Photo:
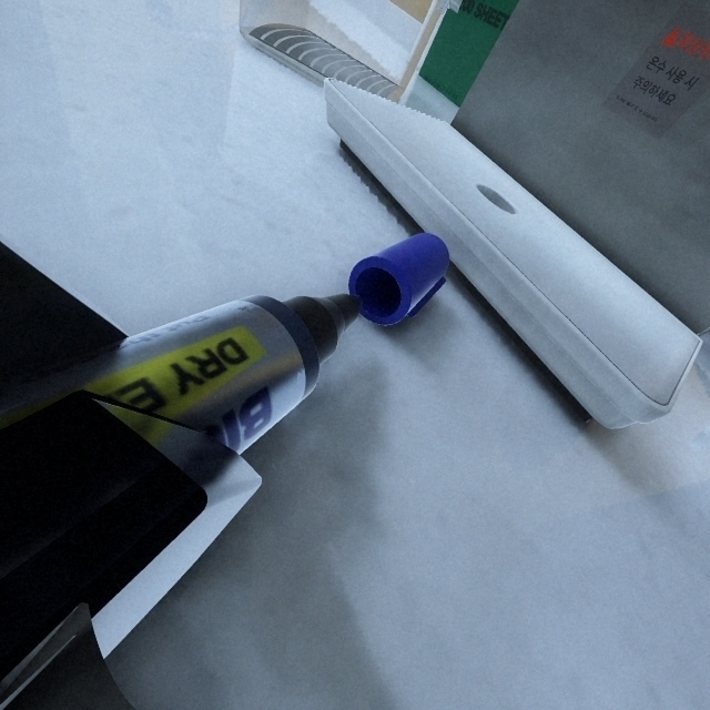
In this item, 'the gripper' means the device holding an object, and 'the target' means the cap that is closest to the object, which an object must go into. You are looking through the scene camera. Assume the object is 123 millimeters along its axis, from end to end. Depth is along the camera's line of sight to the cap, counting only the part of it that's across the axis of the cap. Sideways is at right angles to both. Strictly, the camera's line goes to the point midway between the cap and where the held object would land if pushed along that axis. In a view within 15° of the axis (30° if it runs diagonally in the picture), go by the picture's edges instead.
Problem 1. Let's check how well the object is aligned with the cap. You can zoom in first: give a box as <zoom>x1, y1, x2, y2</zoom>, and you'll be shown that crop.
<zoom>250, 220, 430, 400</zoom>
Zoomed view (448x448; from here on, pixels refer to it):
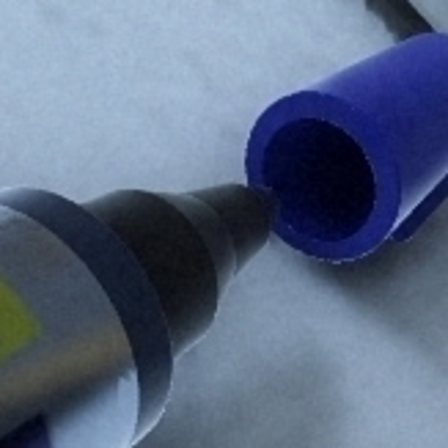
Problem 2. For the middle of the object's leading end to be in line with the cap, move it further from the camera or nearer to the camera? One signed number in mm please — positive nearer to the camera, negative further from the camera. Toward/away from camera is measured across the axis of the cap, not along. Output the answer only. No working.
-1.3
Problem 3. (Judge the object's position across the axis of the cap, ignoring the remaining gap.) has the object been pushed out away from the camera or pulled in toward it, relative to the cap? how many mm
pulled in toward the camera, 1.3 mm
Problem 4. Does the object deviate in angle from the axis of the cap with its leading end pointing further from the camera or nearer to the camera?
Further
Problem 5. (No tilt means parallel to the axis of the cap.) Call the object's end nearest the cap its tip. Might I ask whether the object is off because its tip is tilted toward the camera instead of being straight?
No
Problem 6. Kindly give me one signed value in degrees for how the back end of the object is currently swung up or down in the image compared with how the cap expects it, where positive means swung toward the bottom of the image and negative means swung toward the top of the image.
-3°
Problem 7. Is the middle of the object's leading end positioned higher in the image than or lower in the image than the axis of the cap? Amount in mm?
Higher, 1.1 mm
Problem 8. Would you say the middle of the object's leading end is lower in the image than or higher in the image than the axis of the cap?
Higher
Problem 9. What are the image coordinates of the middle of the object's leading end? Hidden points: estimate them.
(273, 199)
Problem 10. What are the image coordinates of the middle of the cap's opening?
(316, 182)
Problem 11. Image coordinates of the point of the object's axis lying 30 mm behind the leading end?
(62, 321)
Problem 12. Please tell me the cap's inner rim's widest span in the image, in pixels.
130 px
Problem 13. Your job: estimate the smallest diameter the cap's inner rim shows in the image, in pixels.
106 px
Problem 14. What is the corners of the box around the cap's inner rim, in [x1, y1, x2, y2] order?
[262, 118, 376, 241]
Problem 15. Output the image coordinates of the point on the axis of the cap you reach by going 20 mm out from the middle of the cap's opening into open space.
(206, 262)
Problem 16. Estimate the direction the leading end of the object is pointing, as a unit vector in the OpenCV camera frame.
[0.47, -0.40, 0.78]
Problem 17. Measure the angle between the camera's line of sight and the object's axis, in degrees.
32°
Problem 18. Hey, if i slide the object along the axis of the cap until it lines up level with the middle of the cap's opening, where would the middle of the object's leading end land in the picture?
(319, 166)
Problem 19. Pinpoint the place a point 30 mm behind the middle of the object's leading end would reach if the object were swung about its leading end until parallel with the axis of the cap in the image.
(47, 357)
